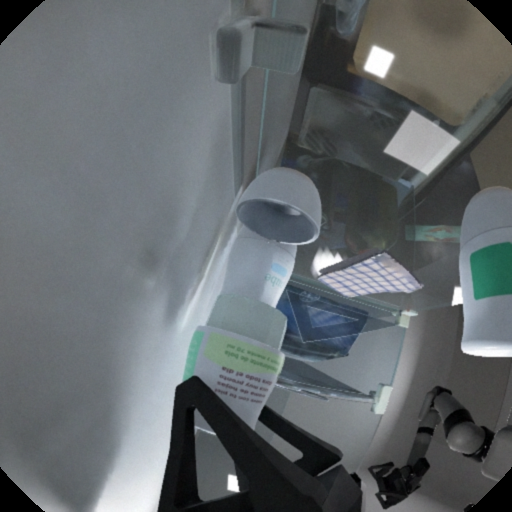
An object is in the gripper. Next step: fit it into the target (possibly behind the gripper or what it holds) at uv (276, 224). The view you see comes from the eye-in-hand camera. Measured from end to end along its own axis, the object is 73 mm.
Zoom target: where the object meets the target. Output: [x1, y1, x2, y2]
[180, 140, 460, 420]
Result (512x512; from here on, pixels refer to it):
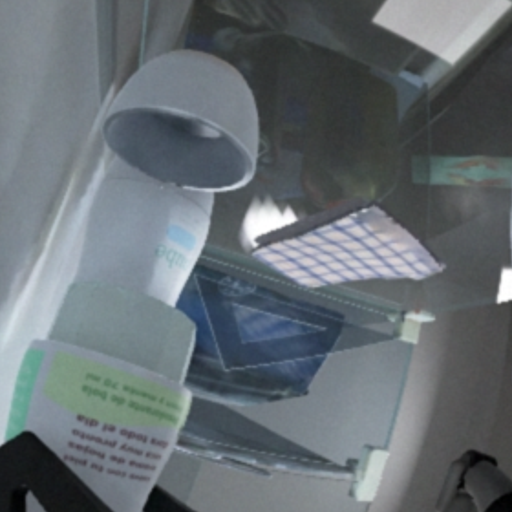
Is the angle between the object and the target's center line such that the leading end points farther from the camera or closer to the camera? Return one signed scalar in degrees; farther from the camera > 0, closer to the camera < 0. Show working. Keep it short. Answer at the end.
If it were straight, the object would be seen about 86° from end-on
It's seen about 74° from end-on
Its back end leans 86 - 74 = 12° closer to the camera, so its leading end points farther from the camera
Final answer: 12
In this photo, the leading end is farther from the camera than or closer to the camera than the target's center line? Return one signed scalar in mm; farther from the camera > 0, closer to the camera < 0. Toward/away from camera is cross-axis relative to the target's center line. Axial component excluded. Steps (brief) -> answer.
Leading end at x=130, y=312, target at x=176, y=154
Gap along the axis ≈ 52.6 mm
Pushed straight in, it lands at x=176, y=174
Its miss has a component of 19.2 px farther from the camera
Scale that way ≈ 1.22 px/mm
Offset = 19.2 / 1.22 = 15.7 mm
Final answer: 15.7
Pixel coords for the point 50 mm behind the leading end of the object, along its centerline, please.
x=81, y=455
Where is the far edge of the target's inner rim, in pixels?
x=167, y=181
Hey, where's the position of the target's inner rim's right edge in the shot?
x=244, y=177
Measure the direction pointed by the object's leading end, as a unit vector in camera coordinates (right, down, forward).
[0.30, -0.82, 0.50]
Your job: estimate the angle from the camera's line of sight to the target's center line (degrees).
63°
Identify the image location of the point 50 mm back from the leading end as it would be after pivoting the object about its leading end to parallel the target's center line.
x=83, y=450
